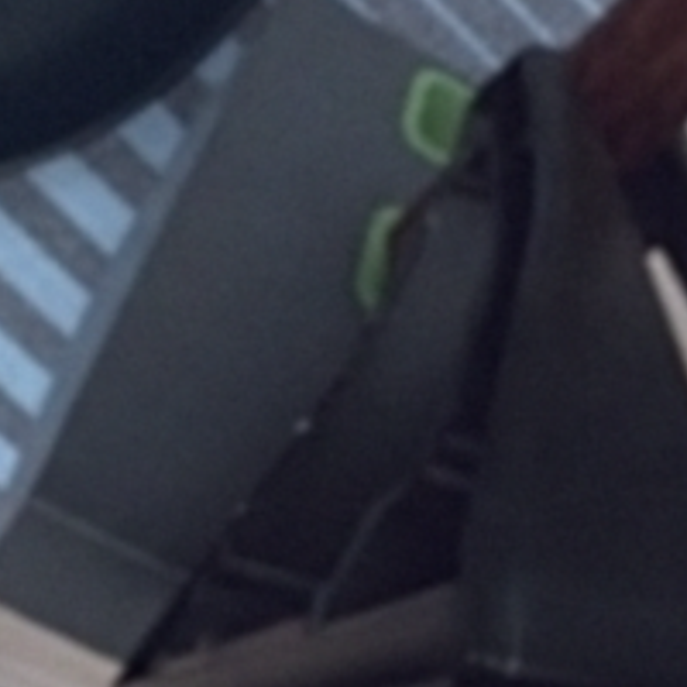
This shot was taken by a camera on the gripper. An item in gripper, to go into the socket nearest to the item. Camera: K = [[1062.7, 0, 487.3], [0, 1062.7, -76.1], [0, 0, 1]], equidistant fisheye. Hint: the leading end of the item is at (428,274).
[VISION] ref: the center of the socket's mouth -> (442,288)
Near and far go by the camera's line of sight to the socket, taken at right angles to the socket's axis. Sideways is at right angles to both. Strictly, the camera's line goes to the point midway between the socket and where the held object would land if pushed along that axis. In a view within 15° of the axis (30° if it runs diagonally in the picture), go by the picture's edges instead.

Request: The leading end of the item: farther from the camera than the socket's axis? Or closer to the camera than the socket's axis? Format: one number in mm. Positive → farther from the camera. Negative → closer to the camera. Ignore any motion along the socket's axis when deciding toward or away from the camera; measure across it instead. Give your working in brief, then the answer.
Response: Leading end at (428,274), socket at (442,288)
Gap along the axis ≈ 6.5 mm
Pushed straight in, it lands at (402,299)
Its miss has a component of 36.1 px closer to the camera
Scale that way ≈ 5.09 px/mm
Offset = 36.1 / 5.09 = 7.1 mm
Final answer: -7.1
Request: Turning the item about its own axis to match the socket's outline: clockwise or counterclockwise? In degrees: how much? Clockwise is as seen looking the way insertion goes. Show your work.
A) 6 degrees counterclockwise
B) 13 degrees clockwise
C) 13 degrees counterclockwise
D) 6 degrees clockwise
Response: Across its leading end, its midline runs from (379,259) to (474,289)
Matched to the socket, that would run from (381,249) to (473,298)
So it's rolled about 13° counterclockwise
Final answer: B
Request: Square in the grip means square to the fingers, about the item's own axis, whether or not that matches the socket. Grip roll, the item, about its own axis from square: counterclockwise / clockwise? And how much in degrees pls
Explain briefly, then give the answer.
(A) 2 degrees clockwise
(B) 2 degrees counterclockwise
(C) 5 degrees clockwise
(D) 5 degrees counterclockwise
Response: Across its leading end, its midline runs from (379,259) to (474,289)
Square in the fingers, that would run from (380,255) to (474,293)
So it's rolled about 5° counterclockwise
Final answer: D
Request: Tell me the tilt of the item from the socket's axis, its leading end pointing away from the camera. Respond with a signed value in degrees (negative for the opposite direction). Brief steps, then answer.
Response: If it were straight, the item would be seen about 47° from end-on
It's seen about 43° from end-on
Its rear end leans 47 - 43 = 4° closer to the camera, so its leading end points farther from the camera
Final answer: 4
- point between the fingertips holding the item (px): (575,107)
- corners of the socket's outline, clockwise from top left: (391,212), (510,276), (496,366), (366,299)
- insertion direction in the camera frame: [-0.54, 0.71, 0.45]
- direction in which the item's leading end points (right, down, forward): [-0.54, 0.67, 0.52]
